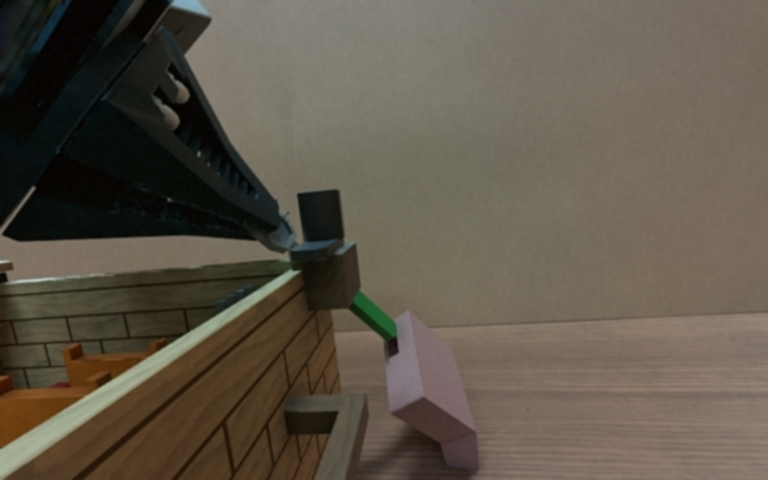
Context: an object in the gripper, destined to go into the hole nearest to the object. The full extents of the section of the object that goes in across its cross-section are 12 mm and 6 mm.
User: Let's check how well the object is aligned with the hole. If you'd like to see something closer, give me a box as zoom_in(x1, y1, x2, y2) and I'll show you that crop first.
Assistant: zoom_in(320, 270, 420, 370)
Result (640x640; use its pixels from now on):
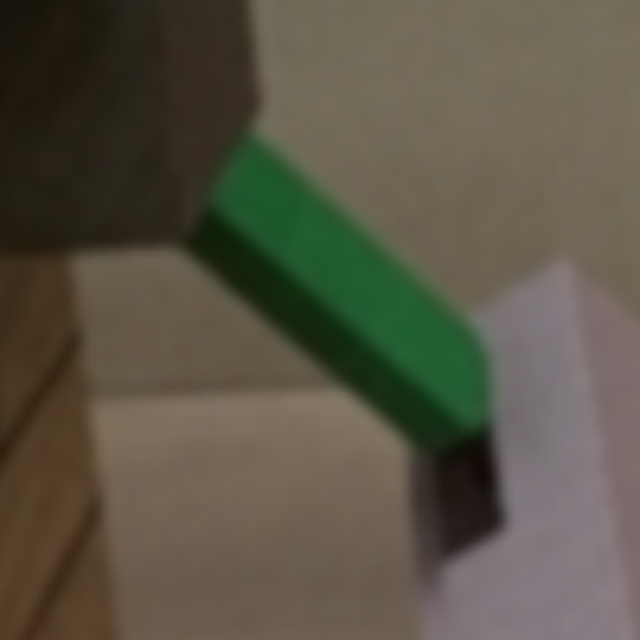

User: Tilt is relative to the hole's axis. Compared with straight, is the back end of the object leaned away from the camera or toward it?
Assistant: Away from the camera

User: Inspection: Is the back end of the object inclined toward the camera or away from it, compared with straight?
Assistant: The back end is inclined 4° away from the camera.

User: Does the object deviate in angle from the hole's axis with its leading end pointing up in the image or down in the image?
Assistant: Down

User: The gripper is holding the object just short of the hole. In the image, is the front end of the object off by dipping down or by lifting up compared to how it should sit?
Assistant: down
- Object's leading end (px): (467, 406)
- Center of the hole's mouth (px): (467, 486)
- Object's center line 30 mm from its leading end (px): (254, 221)
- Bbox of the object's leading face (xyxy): [439, 352, 494, 462]
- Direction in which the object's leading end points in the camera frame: [0.64, 0.66, 0.40]
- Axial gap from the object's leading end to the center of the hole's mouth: 3.7 mm
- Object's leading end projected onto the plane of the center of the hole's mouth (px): (491, 425)
